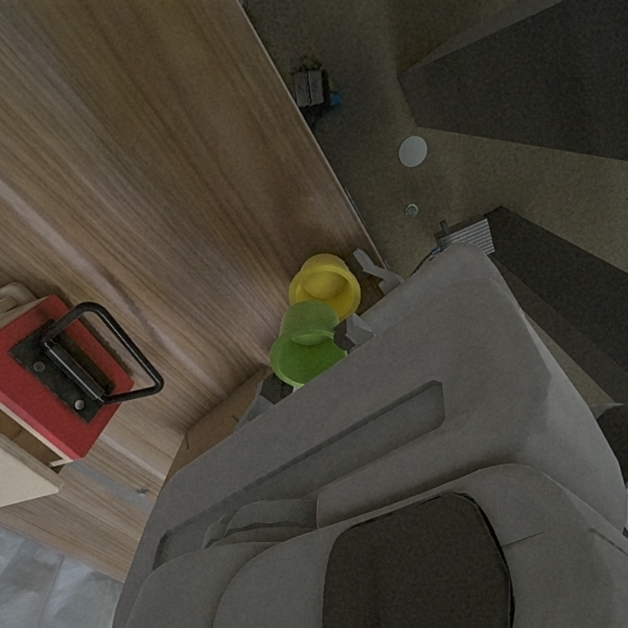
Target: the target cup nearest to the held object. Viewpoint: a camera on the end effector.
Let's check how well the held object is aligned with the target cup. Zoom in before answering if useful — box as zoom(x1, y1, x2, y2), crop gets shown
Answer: zoom(210, 220, 370, 380)
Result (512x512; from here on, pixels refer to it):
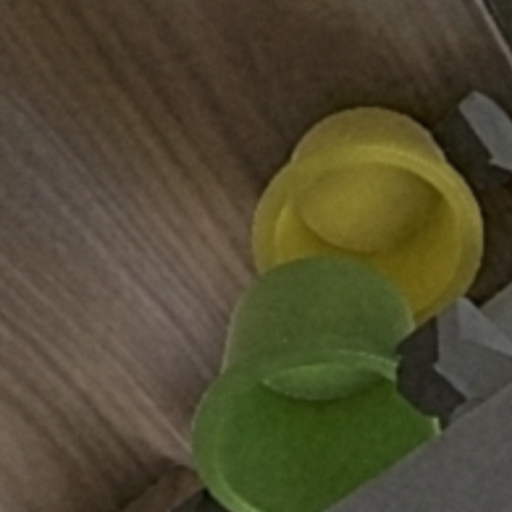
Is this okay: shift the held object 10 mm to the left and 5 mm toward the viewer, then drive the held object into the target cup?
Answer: No. That move goes the wrong way. Tilt the held object's tail end 3 degrees to the left and 4 degrees toward the viewer, pivoting on its leading end. Move the held object 10 mm to the right and 5 mm toward the viewer. Then guide it straight in.
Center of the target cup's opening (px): [367, 247]
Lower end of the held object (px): [321, 330]
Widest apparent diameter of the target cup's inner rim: 187 px
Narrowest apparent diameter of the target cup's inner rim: 163 px
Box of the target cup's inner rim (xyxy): [274, 162, 461, 325]
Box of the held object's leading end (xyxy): [229, 254, 412, 400]
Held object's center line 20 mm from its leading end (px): [324, 390]
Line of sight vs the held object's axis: 37 degrees
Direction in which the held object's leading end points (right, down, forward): [-0.03, -0.58, 0.81]
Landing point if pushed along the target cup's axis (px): [326, 264]
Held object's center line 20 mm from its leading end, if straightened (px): [318, 386]
